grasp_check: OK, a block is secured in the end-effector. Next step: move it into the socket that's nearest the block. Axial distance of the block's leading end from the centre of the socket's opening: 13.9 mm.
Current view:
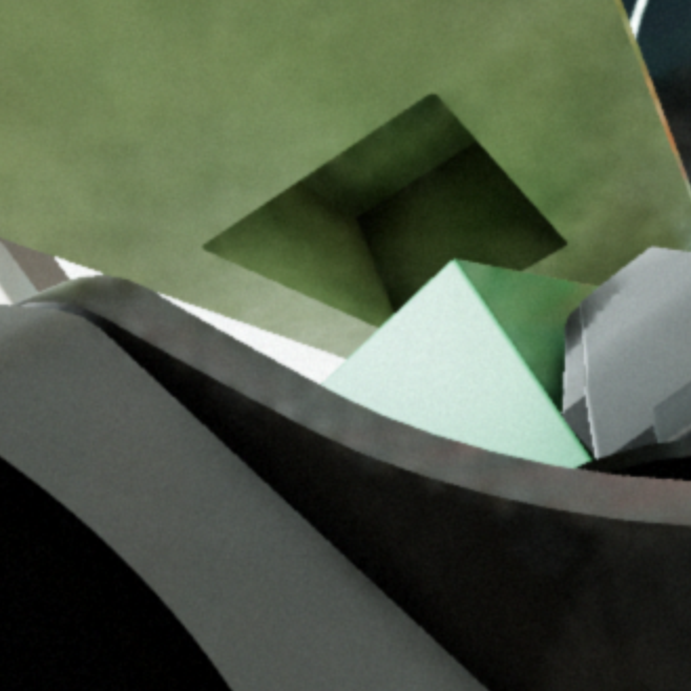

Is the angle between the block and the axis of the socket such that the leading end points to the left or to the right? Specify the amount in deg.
left, 10°
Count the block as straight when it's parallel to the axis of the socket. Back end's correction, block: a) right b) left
b
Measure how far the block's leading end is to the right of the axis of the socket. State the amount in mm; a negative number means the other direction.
+0.5
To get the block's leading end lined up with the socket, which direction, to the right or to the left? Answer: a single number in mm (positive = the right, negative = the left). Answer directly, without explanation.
-0.5
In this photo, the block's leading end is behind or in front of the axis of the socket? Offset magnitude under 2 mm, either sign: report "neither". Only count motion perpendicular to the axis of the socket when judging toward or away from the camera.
neither
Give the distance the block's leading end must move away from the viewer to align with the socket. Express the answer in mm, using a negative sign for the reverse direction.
-0.3
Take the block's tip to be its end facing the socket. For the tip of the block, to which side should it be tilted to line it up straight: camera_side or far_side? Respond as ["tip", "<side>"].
["tip", "far_side"]
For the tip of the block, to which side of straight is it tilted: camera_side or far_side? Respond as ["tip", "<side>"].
["tip", "camera_side"]
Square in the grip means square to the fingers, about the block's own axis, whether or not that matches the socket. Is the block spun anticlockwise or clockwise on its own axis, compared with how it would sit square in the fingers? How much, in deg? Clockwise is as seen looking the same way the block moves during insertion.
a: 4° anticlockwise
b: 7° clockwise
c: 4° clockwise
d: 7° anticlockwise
d
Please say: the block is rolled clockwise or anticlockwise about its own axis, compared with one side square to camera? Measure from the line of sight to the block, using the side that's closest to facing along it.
anticlockwise
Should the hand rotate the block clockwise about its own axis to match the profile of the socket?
yes
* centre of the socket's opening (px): [415, 245]
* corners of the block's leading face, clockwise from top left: [270, 427], [453, 255], [605, 285], [467, 400]
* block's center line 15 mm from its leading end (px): [534, 455]
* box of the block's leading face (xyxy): [270, 255, 605, 427]
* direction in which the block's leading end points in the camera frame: [-0.55, -0.81, 0.18]
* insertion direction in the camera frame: [-0.39, -0.88, 0.28]
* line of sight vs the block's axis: 73°
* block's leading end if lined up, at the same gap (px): [457, 346]
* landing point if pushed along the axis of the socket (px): [419, 245]
